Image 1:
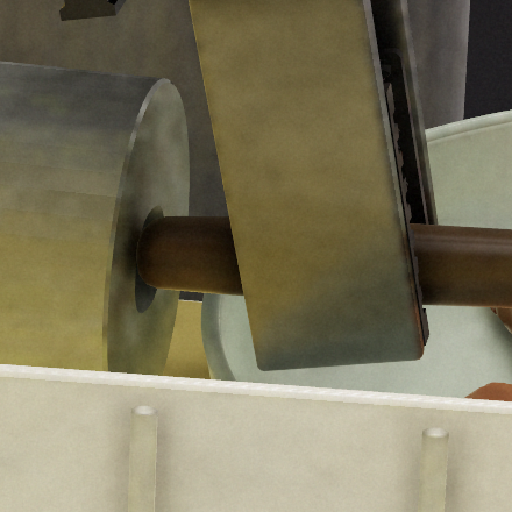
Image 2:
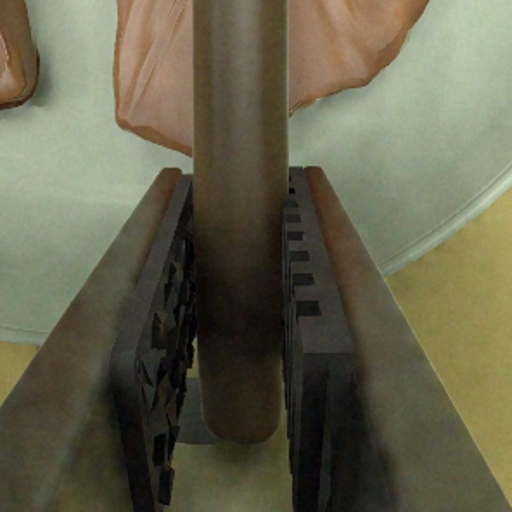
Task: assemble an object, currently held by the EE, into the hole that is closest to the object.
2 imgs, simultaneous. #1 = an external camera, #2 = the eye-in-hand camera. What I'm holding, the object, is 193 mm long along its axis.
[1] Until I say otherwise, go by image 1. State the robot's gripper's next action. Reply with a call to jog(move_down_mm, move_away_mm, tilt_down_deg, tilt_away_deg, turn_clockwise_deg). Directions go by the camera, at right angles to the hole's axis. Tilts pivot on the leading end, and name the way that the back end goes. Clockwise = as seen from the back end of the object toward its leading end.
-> jog(0.9, 9.5, 4, 1, 0)
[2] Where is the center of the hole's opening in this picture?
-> (149, 259)
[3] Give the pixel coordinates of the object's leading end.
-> (140, 252)
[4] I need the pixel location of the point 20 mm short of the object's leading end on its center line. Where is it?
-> (277, 256)
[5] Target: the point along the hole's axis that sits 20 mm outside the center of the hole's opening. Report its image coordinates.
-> (283, 274)
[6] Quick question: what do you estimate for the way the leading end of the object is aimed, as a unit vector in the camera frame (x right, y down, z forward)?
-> [-0.97, -0.04, 0.25]
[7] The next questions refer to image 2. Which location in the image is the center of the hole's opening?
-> (195, 407)
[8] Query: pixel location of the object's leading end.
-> (242, 426)
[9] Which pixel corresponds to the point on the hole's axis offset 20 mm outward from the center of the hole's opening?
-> (194, 304)
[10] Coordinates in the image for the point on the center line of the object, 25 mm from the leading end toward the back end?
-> (241, 294)
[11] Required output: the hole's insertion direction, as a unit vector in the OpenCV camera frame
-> [-0.02, 0.98, 0.19]
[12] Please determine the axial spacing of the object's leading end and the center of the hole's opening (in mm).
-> 1
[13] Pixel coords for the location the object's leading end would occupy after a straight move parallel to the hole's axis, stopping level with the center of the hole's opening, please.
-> (241, 429)
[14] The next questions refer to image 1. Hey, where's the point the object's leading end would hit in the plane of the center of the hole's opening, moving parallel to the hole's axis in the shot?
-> (137, 251)
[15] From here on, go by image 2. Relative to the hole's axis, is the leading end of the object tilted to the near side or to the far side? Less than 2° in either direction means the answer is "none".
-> Far side
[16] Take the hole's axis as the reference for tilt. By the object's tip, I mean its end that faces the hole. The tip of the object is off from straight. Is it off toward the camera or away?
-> away
